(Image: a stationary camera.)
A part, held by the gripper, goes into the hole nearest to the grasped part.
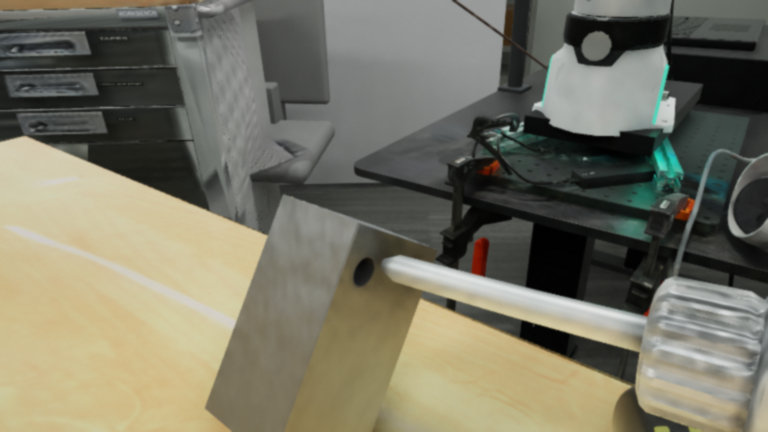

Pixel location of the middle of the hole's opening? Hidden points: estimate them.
[364, 271]
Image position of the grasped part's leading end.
[384, 264]
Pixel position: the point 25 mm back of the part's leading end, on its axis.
[479, 291]
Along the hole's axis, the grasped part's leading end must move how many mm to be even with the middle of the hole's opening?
3 mm
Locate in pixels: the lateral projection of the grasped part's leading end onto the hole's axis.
[374, 276]
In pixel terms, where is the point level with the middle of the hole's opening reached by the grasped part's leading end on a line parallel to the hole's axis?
[374, 260]
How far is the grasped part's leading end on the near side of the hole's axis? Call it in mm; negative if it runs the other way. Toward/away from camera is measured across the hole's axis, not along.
-2
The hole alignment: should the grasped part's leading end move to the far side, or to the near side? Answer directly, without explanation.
near side
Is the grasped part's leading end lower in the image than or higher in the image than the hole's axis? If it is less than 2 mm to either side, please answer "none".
higher
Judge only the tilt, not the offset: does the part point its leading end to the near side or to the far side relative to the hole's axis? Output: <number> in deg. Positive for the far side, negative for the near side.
2
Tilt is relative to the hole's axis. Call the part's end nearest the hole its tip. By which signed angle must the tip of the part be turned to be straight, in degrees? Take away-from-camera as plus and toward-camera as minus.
-2°
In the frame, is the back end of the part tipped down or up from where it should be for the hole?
up
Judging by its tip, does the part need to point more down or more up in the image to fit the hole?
up
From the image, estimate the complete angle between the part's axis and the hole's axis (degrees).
6
